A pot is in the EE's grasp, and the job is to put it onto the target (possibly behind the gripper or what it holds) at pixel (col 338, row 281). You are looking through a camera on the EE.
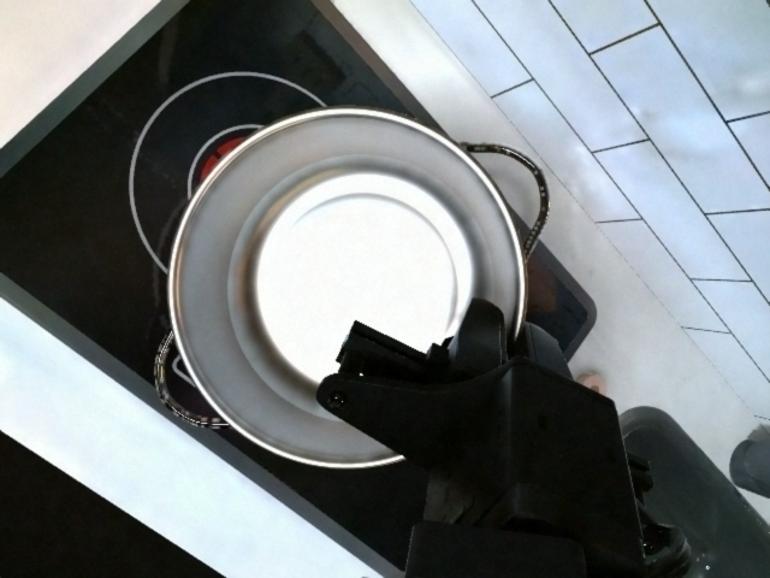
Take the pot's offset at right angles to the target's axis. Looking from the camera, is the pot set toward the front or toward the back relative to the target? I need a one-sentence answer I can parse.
It is set toward the front.

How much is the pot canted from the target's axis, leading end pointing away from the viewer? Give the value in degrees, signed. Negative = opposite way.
28

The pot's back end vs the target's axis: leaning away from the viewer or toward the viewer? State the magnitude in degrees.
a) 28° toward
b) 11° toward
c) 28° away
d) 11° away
a

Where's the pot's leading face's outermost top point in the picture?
(374, 176)

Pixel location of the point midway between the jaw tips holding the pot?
(497, 332)

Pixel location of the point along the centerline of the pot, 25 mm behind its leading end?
(353, 287)

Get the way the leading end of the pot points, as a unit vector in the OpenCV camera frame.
[0.08, 0.01, 1.00]

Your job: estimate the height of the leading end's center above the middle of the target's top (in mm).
41

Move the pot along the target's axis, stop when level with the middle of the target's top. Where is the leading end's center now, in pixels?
(330, 284)

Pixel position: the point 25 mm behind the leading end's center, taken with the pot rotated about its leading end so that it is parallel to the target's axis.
(385, 291)

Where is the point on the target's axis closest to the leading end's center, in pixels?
(369, 285)
